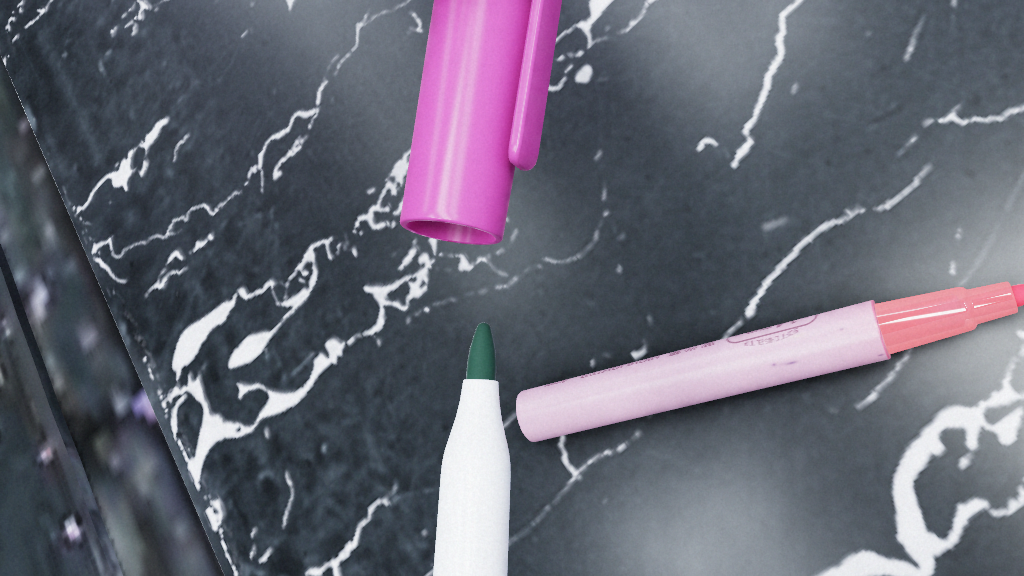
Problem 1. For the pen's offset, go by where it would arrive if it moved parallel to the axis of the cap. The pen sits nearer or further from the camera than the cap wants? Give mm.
Further, 15.0 mm.

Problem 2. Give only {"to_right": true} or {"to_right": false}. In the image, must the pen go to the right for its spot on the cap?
{"to_right": false}

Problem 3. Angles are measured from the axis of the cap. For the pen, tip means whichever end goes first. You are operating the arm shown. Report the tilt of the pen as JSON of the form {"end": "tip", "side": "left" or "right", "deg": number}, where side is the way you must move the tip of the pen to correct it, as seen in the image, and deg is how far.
{"end": "tip", "side": "right", "deg": 5.5}

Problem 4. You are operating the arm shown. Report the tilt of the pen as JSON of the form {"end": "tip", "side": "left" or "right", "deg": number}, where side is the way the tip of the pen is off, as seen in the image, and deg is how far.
{"end": "tip", "side": "left", "deg": 5.5}

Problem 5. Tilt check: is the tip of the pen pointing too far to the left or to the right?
left
